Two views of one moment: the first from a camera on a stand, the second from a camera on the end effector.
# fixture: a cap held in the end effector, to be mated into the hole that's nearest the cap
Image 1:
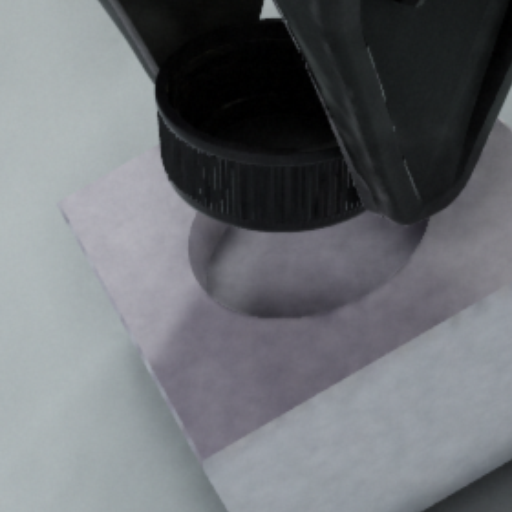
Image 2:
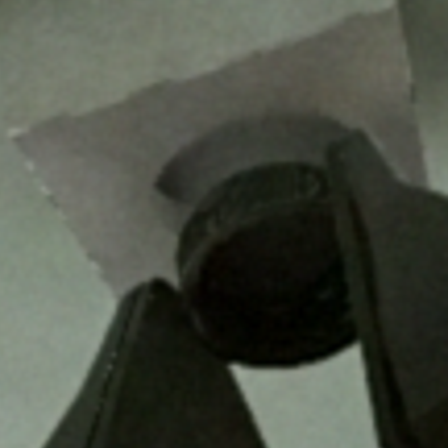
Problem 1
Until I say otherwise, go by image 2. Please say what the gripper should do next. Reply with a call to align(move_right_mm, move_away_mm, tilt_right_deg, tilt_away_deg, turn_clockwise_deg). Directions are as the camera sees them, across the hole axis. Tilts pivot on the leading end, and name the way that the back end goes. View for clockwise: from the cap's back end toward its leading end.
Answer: align(-0.1, -0.2, 1, 19, 0)
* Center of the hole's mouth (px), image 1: (306, 219)
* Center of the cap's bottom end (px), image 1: (281, 165)
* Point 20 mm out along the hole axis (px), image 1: (259, 110)
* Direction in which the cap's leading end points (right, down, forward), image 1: [0.08, 0.79, 0.60]
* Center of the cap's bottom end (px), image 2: (276, 238)
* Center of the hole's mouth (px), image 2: (257, 182)
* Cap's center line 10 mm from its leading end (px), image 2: (288, 281)
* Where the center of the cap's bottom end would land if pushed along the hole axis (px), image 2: (258, 182)
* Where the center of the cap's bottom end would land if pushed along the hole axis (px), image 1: (304, 221)
